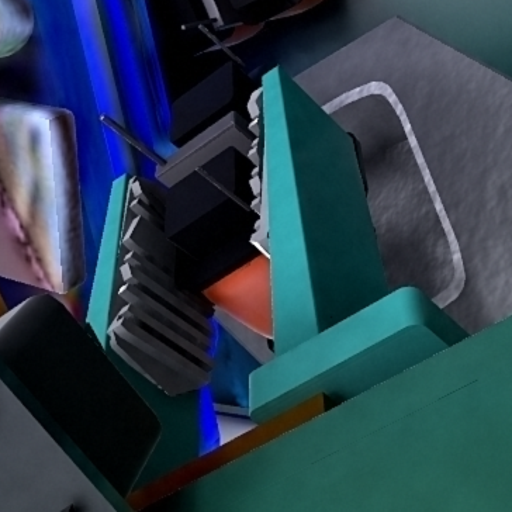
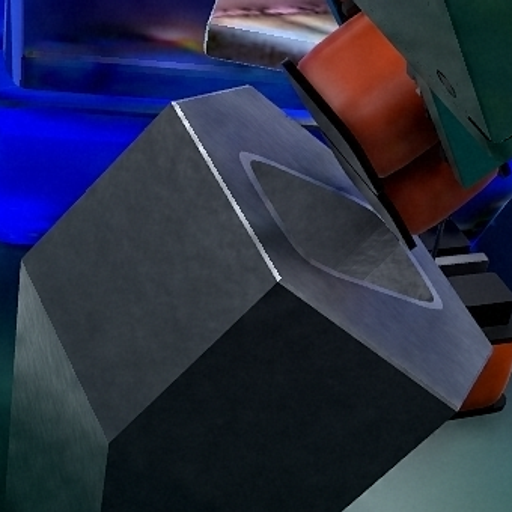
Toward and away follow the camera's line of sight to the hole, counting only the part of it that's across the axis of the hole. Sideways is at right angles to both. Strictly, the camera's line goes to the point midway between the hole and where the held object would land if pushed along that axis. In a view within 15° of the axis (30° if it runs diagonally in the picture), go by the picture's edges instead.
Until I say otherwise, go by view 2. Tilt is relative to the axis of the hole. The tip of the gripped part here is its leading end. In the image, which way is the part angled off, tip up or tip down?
Tip up
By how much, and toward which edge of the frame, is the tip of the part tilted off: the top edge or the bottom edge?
7° toward the top edge
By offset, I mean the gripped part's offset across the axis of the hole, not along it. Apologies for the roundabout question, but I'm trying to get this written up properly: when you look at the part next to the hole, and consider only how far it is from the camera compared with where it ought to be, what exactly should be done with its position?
Move it farther from the camera
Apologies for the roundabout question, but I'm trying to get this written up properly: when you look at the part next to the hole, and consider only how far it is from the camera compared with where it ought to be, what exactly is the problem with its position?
It's too close to the camera
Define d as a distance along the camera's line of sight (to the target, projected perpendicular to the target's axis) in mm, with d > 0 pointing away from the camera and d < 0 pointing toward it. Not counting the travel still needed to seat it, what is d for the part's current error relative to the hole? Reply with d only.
-2
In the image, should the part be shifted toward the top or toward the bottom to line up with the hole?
Toward the bottom
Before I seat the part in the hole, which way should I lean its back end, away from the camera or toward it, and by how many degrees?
Toward the camera, by 20 degrees.
